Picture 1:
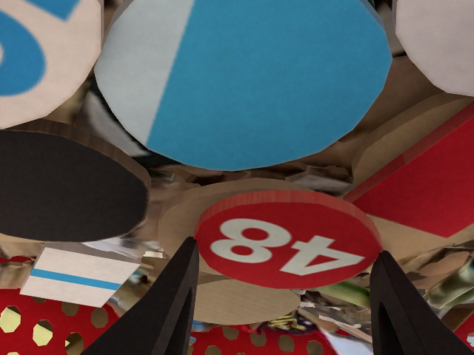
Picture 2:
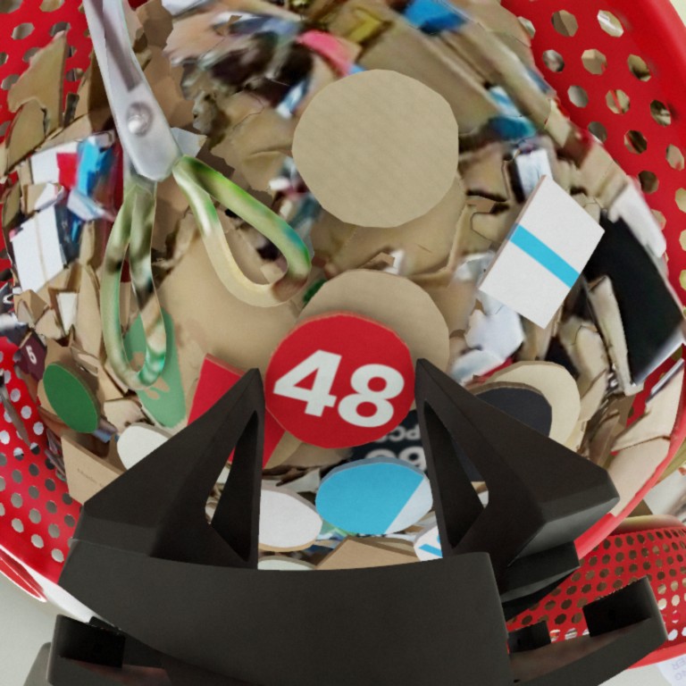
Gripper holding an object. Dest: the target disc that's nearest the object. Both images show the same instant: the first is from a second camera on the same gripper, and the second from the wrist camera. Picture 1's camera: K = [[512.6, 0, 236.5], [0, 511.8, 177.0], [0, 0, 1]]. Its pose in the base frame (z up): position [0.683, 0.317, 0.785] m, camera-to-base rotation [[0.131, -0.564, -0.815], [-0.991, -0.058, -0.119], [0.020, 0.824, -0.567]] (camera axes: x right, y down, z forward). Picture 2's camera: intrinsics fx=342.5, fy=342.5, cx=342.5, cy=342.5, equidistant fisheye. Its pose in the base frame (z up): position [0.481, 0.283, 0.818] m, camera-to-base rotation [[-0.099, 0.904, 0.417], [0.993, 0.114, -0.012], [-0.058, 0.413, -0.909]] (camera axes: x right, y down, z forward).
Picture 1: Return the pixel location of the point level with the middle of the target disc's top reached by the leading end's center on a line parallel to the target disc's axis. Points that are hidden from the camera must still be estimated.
(285, 224)
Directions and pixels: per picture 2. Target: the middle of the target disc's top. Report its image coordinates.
(372, 353)
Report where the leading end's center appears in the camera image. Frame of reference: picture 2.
(338, 384)
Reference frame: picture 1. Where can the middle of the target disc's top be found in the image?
(246, 239)
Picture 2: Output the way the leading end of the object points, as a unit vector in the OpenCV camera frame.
[-0.05, -0.42, 0.91]
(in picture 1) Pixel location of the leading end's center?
(286, 241)
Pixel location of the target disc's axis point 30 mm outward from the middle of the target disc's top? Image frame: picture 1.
(249, 330)
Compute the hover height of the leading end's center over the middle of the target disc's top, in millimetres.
5.9 mm
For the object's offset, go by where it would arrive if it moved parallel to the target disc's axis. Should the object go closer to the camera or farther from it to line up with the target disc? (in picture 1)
Farther
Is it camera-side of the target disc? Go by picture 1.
Yes.
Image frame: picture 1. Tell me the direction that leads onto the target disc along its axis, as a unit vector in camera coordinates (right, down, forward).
[-0.02, -0.82, 0.57]
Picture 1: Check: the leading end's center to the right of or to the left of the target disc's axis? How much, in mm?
right, 12.7 mm
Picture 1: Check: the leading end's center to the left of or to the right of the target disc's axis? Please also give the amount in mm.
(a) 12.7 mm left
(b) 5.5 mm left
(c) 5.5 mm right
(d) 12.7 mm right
d
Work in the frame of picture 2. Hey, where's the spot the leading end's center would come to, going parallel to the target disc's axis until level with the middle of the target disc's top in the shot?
(339, 376)
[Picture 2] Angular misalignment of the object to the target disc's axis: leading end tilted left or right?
left
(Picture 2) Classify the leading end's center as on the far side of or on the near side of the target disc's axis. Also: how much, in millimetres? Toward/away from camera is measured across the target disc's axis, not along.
far side, 10.4 mm
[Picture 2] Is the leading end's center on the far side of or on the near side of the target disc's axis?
far side
